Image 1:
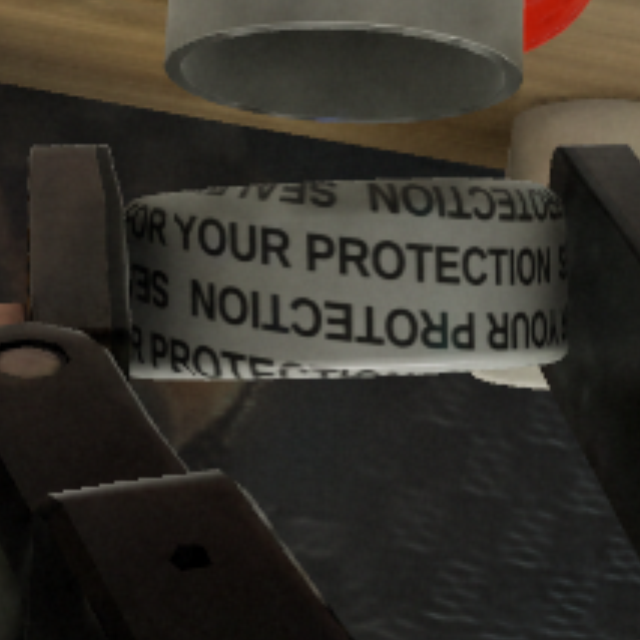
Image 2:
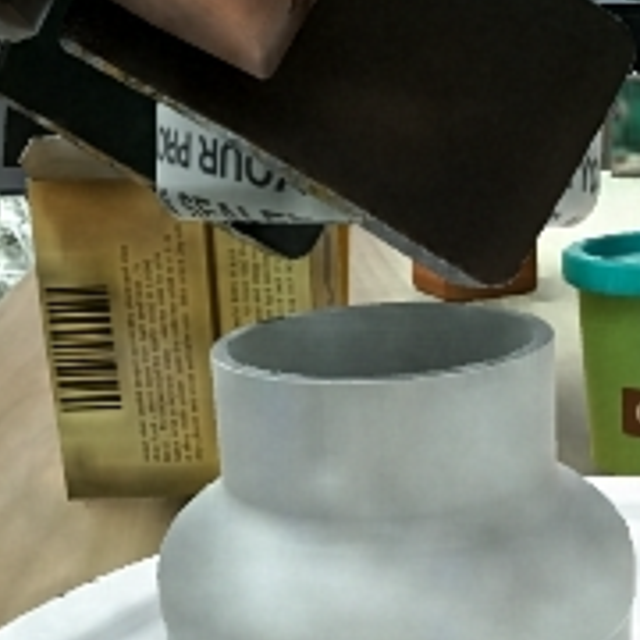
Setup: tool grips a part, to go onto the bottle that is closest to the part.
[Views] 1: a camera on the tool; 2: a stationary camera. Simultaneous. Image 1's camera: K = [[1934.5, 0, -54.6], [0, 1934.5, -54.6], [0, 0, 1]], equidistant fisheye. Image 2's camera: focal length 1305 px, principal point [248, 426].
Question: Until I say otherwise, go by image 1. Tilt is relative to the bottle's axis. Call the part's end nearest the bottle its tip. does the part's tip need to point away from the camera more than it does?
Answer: yes
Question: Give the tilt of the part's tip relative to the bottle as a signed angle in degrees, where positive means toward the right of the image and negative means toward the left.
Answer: -5°
